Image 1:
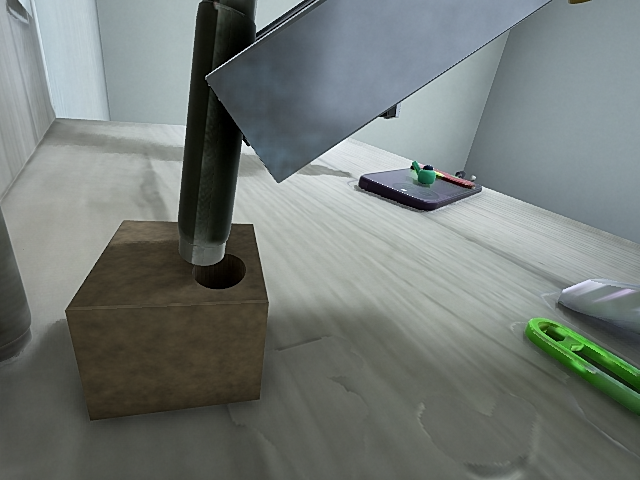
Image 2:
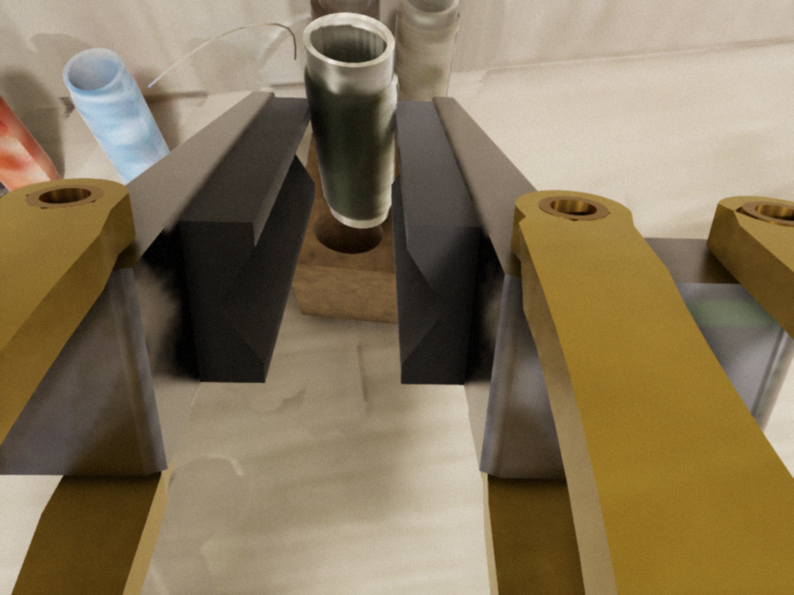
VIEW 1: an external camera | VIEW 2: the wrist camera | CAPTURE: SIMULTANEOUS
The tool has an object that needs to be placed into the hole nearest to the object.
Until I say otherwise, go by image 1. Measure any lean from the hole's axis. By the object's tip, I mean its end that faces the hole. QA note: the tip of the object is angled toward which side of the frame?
Left
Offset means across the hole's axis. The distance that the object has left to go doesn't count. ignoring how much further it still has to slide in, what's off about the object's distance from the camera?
it's too far
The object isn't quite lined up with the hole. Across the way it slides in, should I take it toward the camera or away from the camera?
toward
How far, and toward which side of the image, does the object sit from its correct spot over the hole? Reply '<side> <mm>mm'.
left 4.5mm
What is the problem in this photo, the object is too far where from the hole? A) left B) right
A
